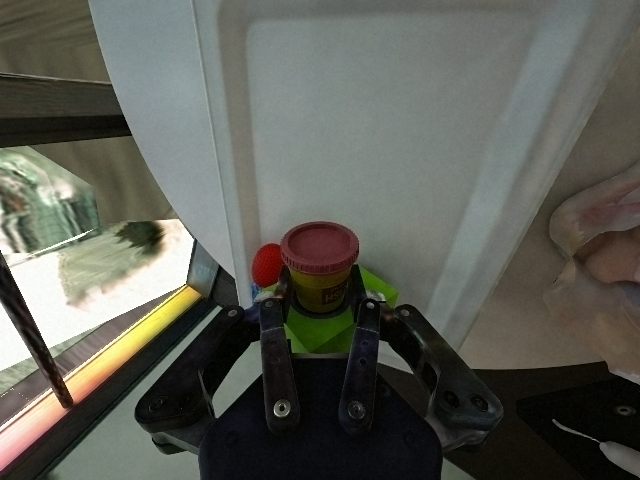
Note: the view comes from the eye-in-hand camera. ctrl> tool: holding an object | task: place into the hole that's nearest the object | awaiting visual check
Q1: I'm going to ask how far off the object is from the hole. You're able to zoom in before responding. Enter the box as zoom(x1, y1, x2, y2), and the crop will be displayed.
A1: zoom(230, 210, 380, 360)
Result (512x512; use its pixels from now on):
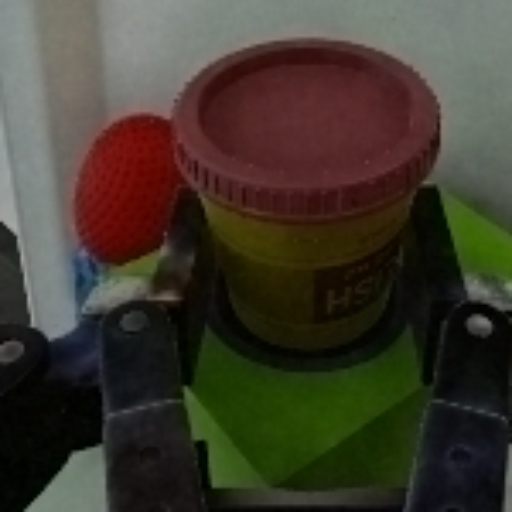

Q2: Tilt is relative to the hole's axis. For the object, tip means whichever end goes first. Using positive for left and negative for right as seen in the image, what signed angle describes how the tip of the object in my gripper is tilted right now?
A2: -3°

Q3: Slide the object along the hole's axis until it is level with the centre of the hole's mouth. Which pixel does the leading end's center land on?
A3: (308, 295)

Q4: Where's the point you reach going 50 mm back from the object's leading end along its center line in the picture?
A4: (306, 106)

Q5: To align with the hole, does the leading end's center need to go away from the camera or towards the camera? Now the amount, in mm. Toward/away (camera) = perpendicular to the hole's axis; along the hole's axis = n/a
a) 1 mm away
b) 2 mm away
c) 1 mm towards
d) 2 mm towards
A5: b

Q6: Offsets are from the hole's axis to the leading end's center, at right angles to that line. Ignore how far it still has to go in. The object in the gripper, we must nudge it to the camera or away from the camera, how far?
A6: Away from the camera, 2 mm.

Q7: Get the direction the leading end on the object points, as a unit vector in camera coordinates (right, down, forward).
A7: [0.01, 0.82, 0.57]

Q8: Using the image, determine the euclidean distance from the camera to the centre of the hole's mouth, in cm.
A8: 19.2 cm

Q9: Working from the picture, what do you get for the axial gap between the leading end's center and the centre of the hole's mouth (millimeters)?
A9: 3 mm

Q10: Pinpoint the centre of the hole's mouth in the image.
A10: (305, 288)

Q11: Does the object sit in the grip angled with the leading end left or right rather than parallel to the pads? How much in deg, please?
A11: right, 1°

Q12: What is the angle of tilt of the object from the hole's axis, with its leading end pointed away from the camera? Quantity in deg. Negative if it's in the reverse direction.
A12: 5

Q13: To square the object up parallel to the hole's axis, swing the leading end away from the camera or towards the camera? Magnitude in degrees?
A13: towards, 5°

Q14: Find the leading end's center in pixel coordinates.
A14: (309, 285)

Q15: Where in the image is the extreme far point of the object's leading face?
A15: (312, 229)

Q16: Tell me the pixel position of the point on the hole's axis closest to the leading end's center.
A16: (306, 278)
